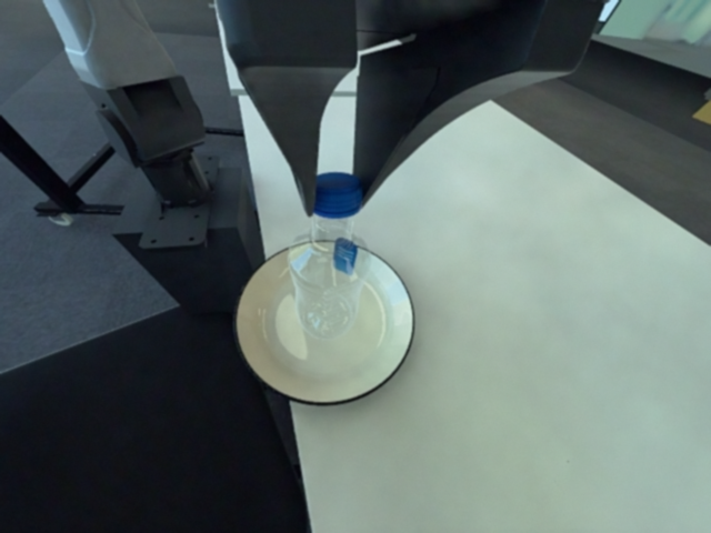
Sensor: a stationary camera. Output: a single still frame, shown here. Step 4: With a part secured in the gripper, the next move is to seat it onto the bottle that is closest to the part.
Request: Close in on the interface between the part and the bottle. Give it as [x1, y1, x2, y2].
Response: [270, 140, 390, 260]
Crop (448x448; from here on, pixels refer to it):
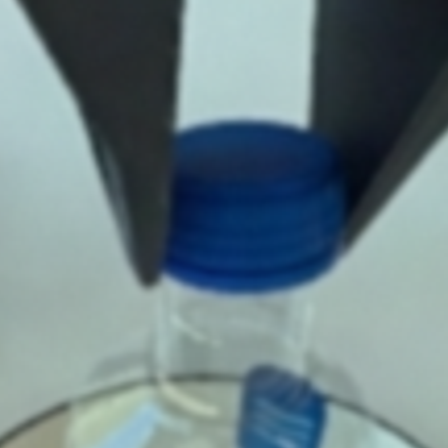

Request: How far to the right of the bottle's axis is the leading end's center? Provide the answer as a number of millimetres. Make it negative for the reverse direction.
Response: 1

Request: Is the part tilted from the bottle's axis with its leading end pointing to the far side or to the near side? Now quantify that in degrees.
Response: 13 deg to the near side

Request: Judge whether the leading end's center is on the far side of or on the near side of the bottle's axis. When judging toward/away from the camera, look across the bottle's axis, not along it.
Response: far side

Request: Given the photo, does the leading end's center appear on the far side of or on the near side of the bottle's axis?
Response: far side

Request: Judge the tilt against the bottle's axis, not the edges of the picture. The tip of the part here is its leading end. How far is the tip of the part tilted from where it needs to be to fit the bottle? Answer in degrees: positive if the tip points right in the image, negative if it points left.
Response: +6°

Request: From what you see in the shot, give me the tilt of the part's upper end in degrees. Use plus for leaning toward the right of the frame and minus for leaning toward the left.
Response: -6°
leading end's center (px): [247, 248]
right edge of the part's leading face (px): [342, 248]
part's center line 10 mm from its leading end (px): [245, 191]
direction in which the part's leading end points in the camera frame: [-0.01, 0.77, 0.64]
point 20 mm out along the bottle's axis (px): [242, 193]
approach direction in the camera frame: [-0.12, 0.59, 0.79]
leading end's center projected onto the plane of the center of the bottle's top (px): [245, 281]
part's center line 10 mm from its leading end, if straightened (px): [251, 198]
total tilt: 15 deg
